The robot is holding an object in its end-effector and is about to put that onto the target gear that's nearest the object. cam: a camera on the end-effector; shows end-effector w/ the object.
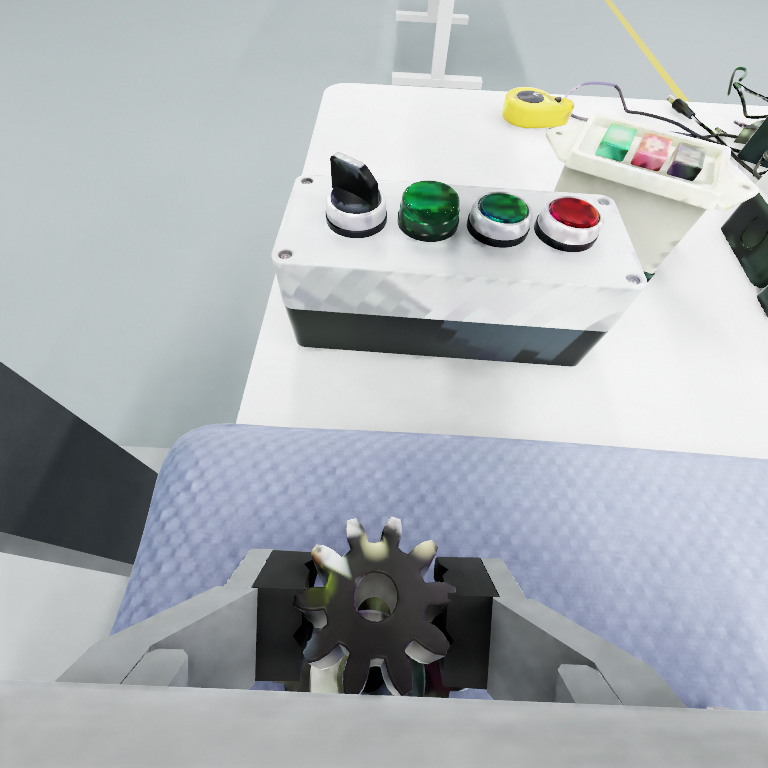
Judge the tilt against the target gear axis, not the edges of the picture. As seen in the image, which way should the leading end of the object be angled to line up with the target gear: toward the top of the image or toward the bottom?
top
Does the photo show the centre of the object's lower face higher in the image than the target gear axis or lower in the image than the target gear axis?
higher
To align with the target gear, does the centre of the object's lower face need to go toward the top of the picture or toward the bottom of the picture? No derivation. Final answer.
down
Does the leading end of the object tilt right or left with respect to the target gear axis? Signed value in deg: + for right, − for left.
0
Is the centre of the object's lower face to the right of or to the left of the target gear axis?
right
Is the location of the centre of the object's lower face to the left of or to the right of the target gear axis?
right
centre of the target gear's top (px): [367, 677]
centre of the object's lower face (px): [373, 616]
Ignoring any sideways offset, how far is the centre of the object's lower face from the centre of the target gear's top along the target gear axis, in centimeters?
Can't tell exactly when looking along the axis: probably 0.10 to 1.40 cm. A look from the side would help.
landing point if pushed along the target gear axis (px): [373, 617]
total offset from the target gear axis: 1.22 cm
